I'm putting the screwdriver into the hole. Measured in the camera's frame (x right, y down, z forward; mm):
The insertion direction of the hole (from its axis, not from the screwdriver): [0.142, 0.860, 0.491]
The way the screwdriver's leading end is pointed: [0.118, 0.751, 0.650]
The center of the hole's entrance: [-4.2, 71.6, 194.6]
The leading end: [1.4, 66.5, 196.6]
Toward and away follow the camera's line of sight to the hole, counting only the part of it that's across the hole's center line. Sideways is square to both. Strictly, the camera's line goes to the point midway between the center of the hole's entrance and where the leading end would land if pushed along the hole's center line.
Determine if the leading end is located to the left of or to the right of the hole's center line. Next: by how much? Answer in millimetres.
7 mm right

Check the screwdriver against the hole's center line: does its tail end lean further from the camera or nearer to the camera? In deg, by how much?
11 degrees nearer

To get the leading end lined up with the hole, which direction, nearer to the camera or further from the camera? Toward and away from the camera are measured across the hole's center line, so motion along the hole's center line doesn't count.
Nearer
